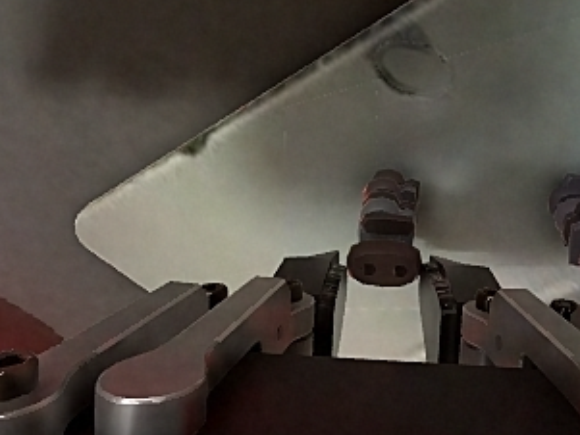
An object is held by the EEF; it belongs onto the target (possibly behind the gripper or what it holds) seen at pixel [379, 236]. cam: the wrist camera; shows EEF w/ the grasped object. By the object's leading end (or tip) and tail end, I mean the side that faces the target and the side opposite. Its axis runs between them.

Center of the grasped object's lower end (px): [384, 255]
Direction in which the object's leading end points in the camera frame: [-0.01, -0.44, 0.90]
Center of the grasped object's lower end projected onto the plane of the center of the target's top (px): [385, 237]
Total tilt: 2 deg
